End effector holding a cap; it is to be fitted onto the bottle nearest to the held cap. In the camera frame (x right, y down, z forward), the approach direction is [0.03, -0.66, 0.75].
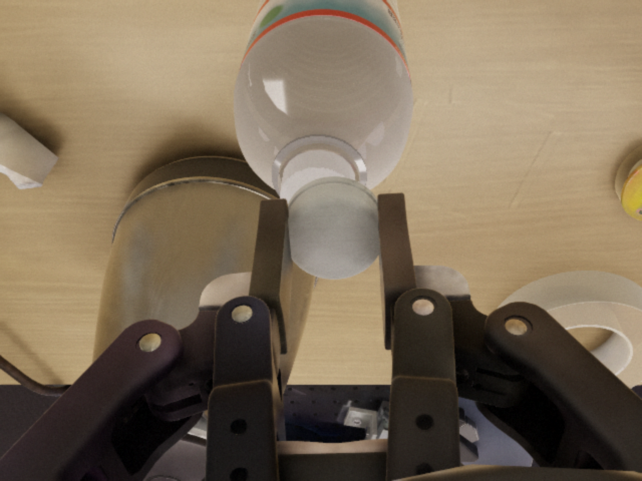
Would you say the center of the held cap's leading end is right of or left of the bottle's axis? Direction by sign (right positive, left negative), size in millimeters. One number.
5
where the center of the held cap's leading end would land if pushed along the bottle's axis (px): (334,207)
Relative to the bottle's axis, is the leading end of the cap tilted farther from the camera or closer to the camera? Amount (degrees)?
9° farther
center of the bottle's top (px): (317,199)
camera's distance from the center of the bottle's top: 18.0 cm
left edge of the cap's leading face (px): (284,218)
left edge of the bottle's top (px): (279,197)
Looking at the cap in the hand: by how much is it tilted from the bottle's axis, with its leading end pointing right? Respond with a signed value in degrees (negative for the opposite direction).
0
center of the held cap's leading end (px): (333,219)
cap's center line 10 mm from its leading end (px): (333,238)
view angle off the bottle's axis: 38°
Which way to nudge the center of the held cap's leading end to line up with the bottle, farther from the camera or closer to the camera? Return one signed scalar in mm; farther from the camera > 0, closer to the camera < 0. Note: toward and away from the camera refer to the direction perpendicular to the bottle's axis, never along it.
-3
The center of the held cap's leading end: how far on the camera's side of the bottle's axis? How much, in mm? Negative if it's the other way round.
-3
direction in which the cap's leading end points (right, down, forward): [0.02, -0.54, 0.84]
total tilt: 9°
